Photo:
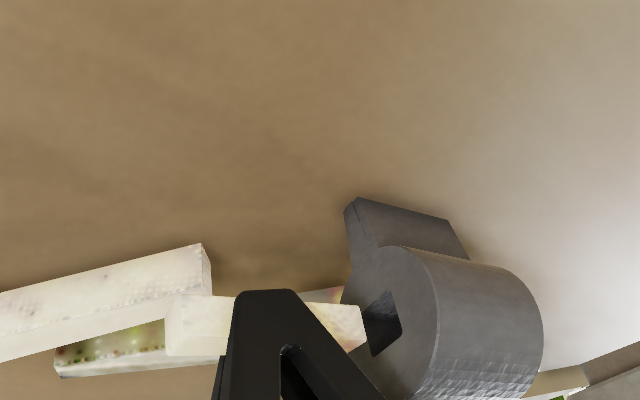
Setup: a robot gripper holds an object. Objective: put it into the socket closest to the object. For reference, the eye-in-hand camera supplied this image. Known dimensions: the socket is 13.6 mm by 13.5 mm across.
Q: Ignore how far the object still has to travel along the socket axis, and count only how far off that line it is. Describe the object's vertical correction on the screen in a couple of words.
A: Move it up
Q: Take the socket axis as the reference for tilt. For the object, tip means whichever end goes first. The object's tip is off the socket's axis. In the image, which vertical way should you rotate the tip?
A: Down
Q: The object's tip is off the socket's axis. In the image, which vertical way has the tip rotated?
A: Up
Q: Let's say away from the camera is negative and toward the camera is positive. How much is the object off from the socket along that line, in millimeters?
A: -1.3 mm
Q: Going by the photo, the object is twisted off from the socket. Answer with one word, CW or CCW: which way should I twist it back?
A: CCW
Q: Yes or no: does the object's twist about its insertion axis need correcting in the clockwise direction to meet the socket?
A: No
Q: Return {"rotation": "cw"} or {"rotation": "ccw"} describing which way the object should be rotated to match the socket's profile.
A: {"rotation": "ccw"}
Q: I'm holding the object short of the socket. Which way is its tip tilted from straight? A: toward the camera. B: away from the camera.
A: A
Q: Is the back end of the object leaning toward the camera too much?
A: No
